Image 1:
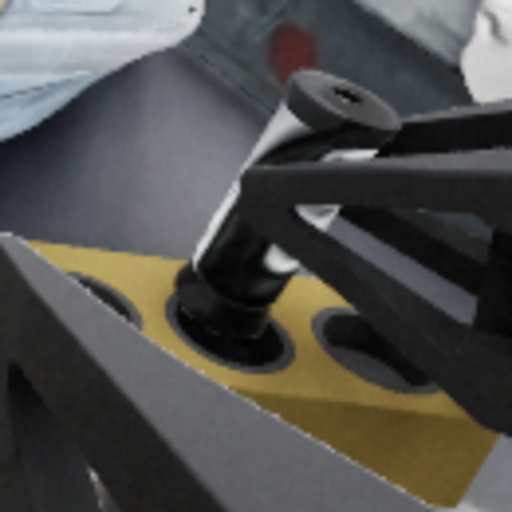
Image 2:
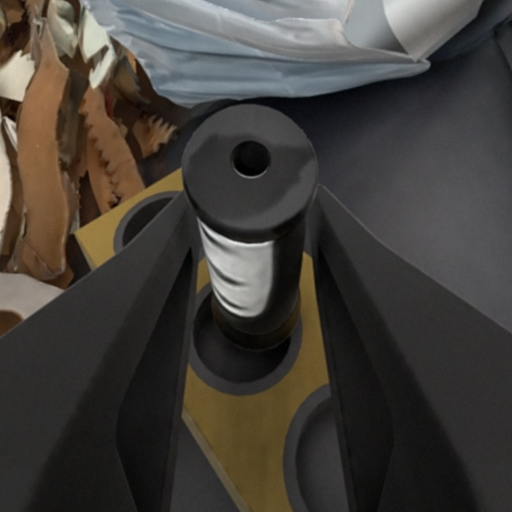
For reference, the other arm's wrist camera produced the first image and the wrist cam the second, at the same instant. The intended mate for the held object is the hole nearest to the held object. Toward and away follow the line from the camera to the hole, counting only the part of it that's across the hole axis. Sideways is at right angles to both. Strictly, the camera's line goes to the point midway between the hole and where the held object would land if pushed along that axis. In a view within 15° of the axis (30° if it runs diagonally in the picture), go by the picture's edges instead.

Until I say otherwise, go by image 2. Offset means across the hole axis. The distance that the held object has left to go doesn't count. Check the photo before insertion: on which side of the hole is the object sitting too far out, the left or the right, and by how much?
The right, 4.7 mm

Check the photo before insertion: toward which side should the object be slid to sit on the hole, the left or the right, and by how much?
The left, 4.7 mm

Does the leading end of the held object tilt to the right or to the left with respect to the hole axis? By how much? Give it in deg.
Right, 0.4°

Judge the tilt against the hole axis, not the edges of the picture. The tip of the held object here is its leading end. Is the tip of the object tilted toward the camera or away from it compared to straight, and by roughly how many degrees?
Away from the camera, 8.1°

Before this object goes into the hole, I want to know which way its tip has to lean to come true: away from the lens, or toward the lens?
Toward the lens

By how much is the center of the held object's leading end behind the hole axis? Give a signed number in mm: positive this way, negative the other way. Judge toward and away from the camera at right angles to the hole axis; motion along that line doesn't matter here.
6.0

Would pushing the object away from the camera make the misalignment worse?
Yes
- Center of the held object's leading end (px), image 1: (216, 306)
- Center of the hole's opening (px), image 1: (227, 328)
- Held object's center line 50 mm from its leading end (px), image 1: (292, 185)
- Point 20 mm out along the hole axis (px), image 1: (248, 277)
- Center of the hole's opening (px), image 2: (242, 325)
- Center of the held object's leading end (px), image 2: (256, 302)
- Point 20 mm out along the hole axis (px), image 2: (240, 294)
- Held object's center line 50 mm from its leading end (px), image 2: (254, 234)
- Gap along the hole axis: 2.2 mm
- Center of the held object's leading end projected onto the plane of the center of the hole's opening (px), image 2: (256, 305)
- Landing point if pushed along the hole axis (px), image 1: (214, 311)

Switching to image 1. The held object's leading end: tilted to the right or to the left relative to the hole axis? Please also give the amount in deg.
Left, 8.0°

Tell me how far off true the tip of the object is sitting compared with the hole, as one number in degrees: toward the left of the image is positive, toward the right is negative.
8.0°

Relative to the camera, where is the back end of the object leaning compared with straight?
Toward the camera

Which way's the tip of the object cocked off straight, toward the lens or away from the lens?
Away
